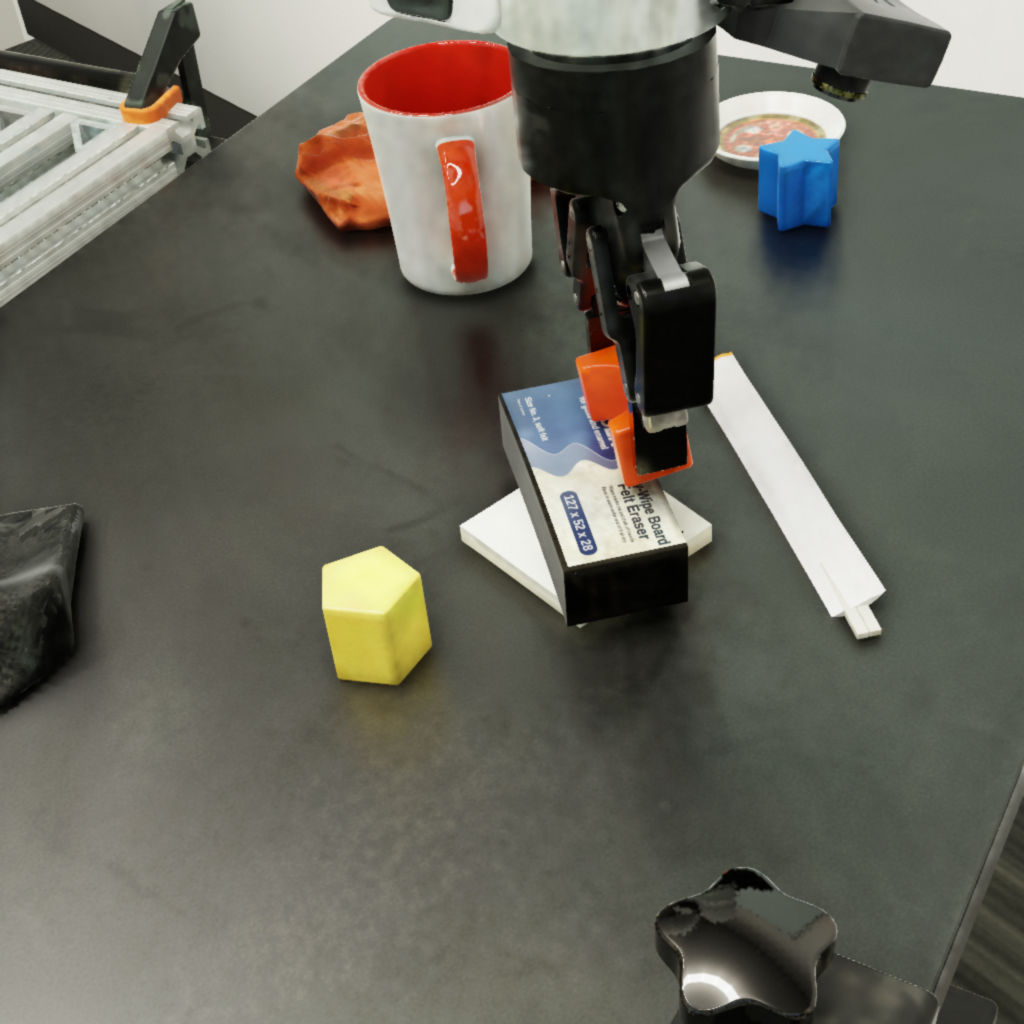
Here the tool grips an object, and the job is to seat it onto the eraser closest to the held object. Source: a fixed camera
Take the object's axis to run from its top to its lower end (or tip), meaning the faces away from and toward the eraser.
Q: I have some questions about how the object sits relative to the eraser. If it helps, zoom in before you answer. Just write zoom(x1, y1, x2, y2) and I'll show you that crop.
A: zoom(420, 200, 900, 680)
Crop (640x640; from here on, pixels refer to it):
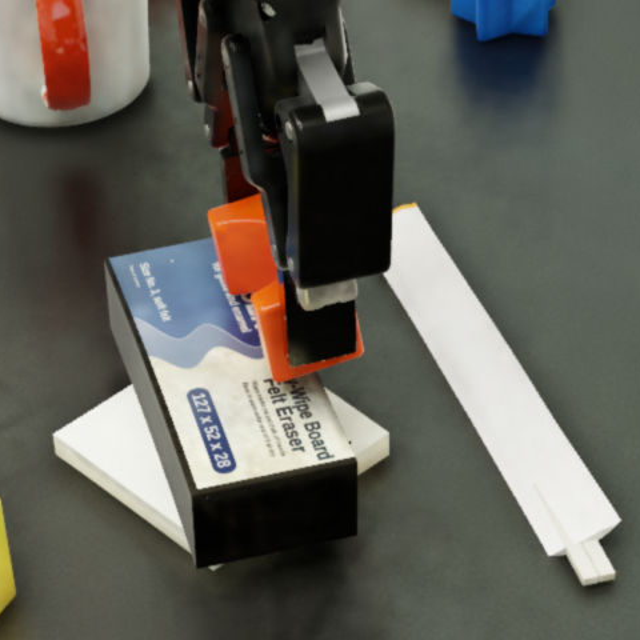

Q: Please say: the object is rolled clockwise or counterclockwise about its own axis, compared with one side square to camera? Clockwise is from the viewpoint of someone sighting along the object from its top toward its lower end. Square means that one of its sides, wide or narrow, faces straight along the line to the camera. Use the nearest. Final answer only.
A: Counterclockwise

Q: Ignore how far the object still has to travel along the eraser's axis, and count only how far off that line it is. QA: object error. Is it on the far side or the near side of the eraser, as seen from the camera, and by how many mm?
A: Far side, 9.1 mm

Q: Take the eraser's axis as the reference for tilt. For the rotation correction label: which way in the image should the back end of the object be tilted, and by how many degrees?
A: Right, 8°

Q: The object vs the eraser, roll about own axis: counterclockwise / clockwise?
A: Counterclockwise

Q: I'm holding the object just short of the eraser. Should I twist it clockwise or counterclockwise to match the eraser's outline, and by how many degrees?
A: Clockwise, 2 degrees.

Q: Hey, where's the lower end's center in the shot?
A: (291, 318)

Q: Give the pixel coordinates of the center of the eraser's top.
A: (225, 353)

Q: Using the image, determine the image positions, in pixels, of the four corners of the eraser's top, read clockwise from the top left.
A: (105, 257), (252, 228), (362, 463), (193, 498)

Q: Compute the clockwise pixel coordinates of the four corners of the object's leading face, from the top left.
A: (222, 281), (307, 254), (366, 356), (275, 386)

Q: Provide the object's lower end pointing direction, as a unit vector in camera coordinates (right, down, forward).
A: [0.22, 0.75, 0.62]

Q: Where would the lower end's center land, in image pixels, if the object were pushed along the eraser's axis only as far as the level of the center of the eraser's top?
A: (292, 331)

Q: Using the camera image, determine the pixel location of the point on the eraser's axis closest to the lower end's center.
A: (224, 339)
